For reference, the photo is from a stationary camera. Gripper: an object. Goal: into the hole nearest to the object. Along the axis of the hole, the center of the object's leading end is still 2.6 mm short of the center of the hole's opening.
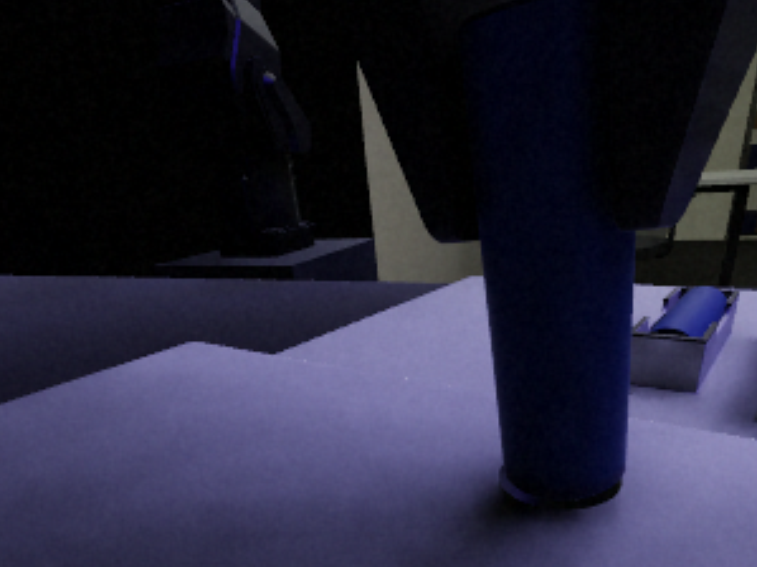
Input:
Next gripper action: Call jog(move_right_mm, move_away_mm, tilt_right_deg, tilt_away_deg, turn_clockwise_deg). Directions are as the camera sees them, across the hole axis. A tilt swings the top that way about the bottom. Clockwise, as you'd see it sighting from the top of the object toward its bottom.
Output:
jog(-0.6, 2.0, 5, 5, 0)
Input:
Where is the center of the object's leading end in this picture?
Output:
(563, 466)
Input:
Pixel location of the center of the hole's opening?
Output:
(558, 475)
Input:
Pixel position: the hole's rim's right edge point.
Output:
(621, 479)
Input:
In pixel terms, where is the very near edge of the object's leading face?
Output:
(561, 503)
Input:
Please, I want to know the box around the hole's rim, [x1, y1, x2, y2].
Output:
[498, 447, 621, 508]
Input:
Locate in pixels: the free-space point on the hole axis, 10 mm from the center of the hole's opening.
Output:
(562, 411)
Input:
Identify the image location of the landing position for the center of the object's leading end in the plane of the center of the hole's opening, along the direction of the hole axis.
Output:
(562, 483)
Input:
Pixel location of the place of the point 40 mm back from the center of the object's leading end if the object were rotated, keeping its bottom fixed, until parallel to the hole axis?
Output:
(587, 122)
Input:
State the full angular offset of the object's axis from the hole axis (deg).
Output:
7°
